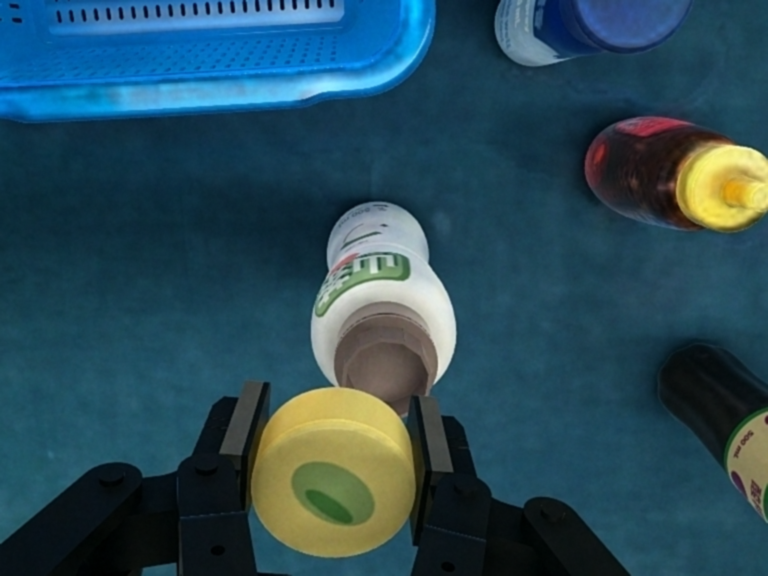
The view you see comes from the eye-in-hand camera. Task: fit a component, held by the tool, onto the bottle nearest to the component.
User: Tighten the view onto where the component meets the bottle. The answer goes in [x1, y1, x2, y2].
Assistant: [220, 210, 580, 570]
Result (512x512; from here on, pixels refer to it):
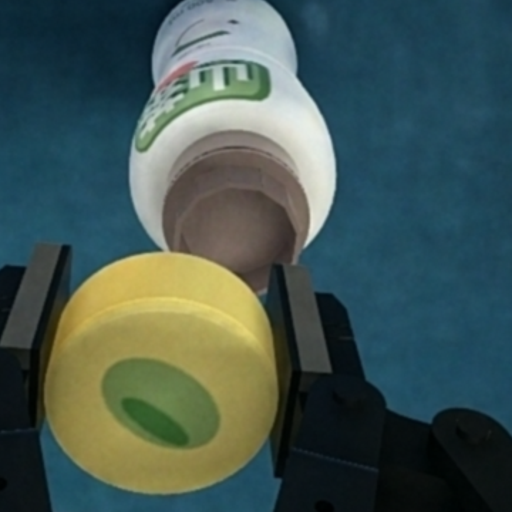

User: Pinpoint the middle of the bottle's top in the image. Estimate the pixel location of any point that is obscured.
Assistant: [237, 242]

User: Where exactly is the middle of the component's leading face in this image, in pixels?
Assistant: [165, 343]

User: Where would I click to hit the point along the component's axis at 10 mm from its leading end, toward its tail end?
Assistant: [163, 376]

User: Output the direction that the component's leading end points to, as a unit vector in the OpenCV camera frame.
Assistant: [-0.03, -0.36, 0.93]

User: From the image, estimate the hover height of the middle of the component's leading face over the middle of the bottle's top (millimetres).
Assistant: 78

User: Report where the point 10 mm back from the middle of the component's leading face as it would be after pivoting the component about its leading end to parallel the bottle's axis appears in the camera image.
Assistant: [162, 372]

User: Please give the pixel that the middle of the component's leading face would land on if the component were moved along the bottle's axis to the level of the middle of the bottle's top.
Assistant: [176, 192]

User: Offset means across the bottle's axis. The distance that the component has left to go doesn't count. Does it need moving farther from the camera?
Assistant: Yes.

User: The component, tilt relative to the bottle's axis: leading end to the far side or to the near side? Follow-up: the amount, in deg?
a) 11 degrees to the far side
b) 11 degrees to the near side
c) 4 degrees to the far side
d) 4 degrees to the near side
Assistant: d

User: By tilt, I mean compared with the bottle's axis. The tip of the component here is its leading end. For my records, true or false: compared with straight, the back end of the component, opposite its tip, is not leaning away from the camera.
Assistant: False
